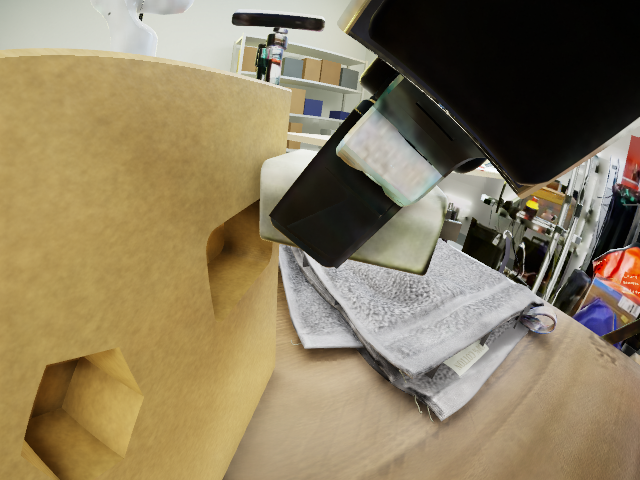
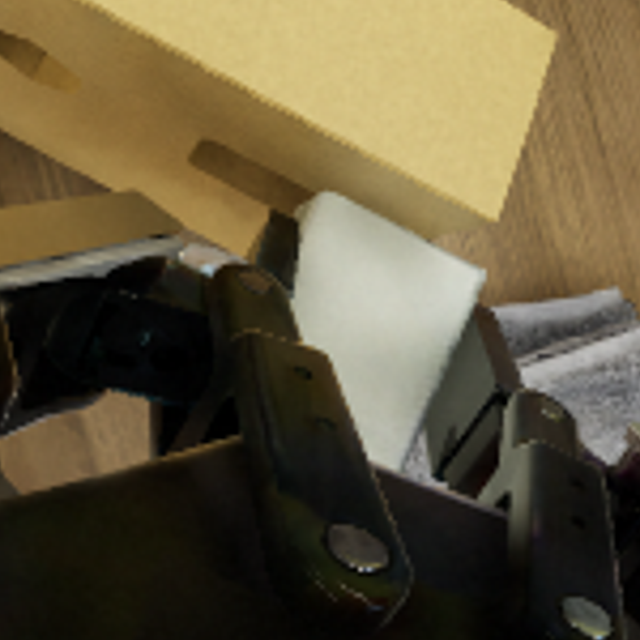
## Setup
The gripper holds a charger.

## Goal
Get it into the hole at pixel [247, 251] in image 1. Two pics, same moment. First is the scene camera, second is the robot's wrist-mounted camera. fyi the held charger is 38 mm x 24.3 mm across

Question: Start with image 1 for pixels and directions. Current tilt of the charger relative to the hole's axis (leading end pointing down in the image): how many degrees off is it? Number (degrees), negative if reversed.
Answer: -1
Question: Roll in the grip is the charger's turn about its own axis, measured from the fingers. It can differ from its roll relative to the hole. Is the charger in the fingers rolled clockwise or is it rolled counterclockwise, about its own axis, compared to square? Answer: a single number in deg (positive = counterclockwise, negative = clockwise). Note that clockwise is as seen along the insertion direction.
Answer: -7
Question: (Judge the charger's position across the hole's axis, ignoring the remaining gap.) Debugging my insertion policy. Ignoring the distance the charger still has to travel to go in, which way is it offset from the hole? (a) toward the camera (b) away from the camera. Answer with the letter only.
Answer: b
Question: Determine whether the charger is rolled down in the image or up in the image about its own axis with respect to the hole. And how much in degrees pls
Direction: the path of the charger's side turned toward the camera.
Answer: 0°
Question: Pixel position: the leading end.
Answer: (279,189)
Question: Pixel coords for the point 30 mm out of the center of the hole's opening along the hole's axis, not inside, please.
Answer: (356,274)
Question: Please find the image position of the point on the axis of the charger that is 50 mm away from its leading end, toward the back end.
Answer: (431,220)
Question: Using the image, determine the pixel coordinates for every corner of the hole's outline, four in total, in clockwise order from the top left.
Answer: (204,235), (275,188), (271,259), (215,332)
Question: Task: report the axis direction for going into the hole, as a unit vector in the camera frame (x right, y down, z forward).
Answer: [-0.97, -0.19, 0.15]
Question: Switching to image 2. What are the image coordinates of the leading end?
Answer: (390,234)
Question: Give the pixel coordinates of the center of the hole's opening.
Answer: (276,193)
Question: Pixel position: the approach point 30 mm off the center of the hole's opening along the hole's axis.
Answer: (217,323)
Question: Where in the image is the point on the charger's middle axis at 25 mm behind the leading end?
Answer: (343,347)
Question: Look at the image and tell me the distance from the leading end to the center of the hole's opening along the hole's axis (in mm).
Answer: 0.2 mm
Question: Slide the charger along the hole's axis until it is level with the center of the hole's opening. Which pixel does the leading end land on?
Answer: (391,233)
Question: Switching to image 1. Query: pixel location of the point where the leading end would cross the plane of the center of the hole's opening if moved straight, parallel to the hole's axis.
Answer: (278,189)
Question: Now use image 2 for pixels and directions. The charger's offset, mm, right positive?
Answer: 25.1 mm
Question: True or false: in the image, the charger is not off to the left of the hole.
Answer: True
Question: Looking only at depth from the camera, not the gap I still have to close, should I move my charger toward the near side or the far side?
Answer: Toward the far side.
